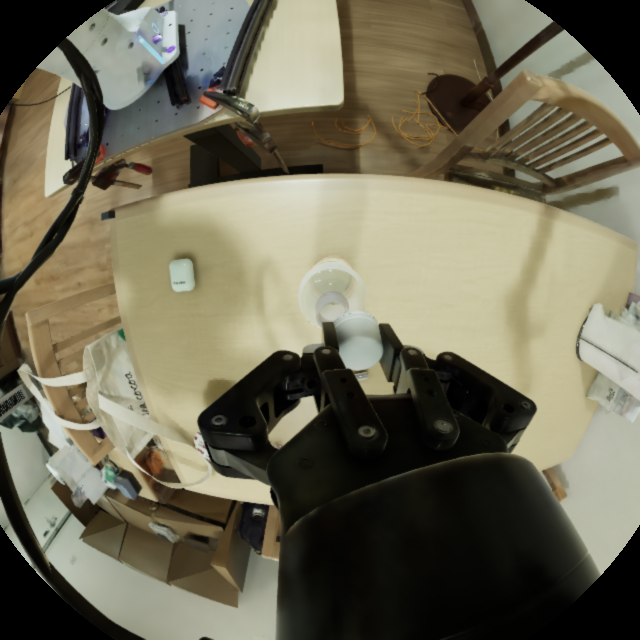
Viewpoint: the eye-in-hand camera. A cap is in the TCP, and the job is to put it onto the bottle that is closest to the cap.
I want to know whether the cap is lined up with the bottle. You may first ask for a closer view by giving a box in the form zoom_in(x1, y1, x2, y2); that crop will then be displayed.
zoom_in(290, 250, 420, 380)
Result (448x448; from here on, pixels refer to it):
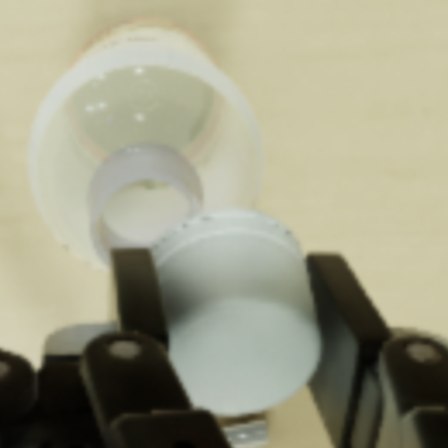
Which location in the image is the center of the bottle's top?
(147, 228)
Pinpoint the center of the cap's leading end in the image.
(222, 271)
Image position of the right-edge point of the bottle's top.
(206, 220)
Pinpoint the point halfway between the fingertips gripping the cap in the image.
(222, 296)
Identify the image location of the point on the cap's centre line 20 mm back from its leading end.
(235, 345)
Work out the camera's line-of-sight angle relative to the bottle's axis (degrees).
17.0°
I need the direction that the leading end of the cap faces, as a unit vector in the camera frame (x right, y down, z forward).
[-0.02, -0.62, 0.78]
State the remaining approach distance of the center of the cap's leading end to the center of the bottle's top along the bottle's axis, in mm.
Unclear at this size: probably 15 to 36 mm. A closer look would help.
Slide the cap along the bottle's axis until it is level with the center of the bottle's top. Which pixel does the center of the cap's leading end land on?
(213, 235)
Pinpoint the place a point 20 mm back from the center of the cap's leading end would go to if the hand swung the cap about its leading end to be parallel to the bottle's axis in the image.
(232, 311)
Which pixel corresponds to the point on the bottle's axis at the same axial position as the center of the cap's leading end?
(148, 264)
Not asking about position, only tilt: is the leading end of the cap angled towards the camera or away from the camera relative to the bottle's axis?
towards
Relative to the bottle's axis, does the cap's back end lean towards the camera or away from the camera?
away
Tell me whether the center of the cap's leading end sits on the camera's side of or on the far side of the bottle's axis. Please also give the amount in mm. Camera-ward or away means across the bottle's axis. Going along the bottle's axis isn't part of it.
far side, 3.6 mm
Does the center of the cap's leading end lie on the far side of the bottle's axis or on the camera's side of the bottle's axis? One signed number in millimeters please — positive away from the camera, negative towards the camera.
3.6
